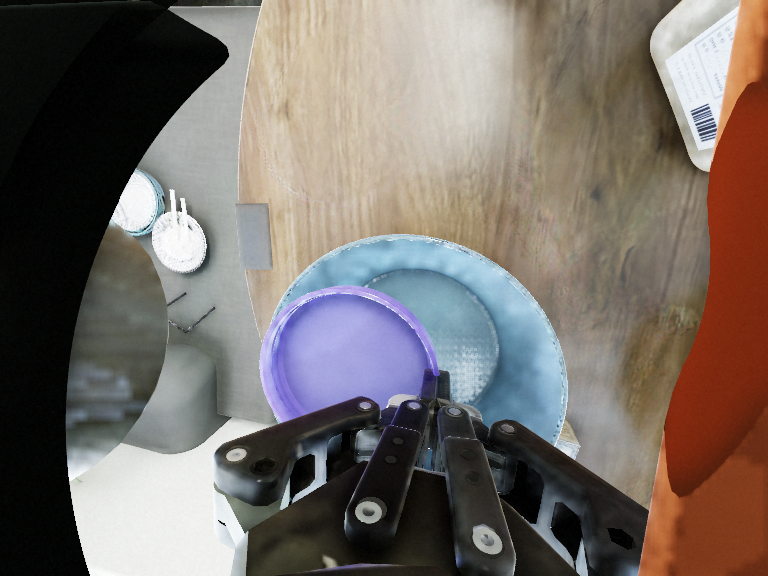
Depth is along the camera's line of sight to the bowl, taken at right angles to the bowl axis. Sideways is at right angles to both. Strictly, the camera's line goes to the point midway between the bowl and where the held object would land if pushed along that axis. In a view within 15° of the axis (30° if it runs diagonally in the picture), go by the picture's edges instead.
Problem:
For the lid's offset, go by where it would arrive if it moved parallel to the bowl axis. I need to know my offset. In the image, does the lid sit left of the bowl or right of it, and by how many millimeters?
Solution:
Left of it, 29 mm

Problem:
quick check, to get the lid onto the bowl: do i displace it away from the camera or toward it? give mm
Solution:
away from the camera, 5 mm

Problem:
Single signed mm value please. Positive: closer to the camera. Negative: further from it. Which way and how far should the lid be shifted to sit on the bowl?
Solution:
-5

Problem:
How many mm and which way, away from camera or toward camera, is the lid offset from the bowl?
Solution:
5 mm toward the camera.
